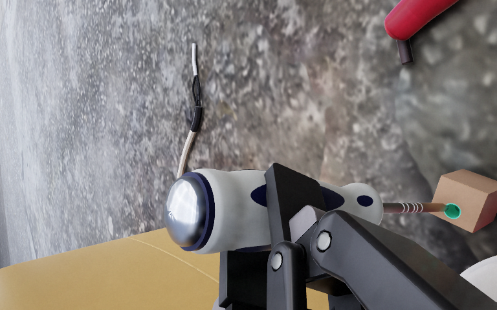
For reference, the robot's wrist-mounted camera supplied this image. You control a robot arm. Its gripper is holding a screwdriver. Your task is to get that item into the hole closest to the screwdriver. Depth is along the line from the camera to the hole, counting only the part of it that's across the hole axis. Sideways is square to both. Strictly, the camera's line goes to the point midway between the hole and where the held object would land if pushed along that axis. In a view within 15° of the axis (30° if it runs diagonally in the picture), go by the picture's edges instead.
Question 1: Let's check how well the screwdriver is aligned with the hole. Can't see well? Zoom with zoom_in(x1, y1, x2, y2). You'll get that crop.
zoom_in(390, 170, 490, 270)
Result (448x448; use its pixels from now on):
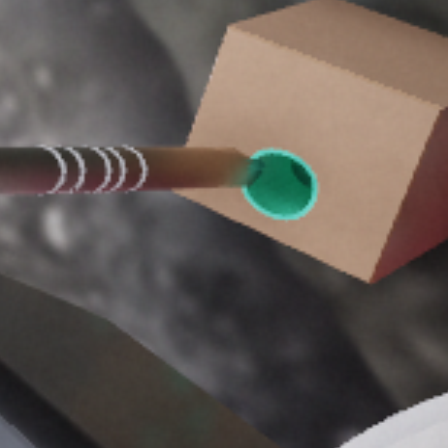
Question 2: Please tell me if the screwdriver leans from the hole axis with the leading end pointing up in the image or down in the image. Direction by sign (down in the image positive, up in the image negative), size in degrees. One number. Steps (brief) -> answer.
Leading end at (261, 166)
50 mm back along its center line: (103, 169)
If it were straight, that would be at (107, 233)
The difference has a component of 60.4 px up in the image
At about 7.67 px/mm, that's 60.4 / 7.67 = 7.9 mm
Its tail end leans asin(7.9 / 50) = 9° that way, so its leading end points down in the image
=> 9
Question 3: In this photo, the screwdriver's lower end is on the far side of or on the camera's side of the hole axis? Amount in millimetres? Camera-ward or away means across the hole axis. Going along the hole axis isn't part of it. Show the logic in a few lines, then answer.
Leading end at (261, 166), hole at (278, 184)
Gap along the axis ≈ 0.6 mm
Pushed straight in, it lands at (262, 166)
Its miss has a component of 3.5 px away from the camera
Scale that way ≈ 6.26 px/mm
Offset = 3.5 / 6.26 = 0.6 mm
=> 0.6 mm to the far side
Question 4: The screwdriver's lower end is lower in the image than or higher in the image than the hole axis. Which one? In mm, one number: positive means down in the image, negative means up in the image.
-3.4
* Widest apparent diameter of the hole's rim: 70 px
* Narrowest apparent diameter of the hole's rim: 58 px
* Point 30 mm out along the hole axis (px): (192, 224)
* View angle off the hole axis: 25 deg
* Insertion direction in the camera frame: [0.77, -0.09, 0.63]
